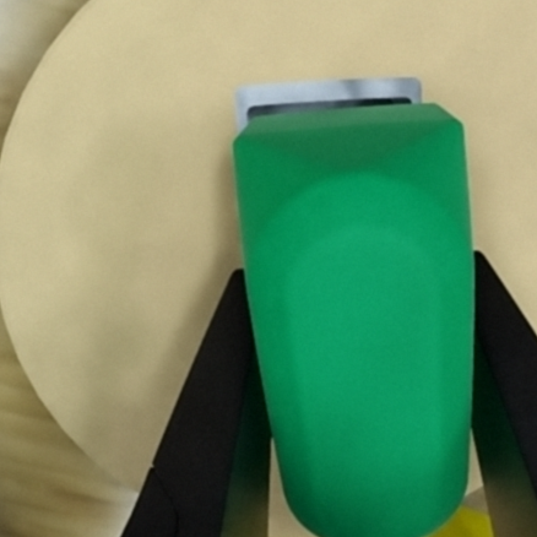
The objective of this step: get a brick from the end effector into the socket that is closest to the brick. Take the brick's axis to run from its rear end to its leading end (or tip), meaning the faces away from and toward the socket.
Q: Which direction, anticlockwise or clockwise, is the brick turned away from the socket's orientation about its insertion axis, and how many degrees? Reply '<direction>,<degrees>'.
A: anticlockwise,2.1
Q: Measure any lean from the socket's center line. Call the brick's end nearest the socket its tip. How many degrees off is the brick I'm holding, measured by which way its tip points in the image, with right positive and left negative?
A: 9.4°
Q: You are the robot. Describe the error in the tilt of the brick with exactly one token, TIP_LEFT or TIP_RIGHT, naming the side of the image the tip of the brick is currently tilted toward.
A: TIP_RIGHT
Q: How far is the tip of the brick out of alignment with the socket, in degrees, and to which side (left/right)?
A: 9.4 degrees, right
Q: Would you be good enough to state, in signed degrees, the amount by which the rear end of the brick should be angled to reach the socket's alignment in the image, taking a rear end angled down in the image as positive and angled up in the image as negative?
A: -7.0°
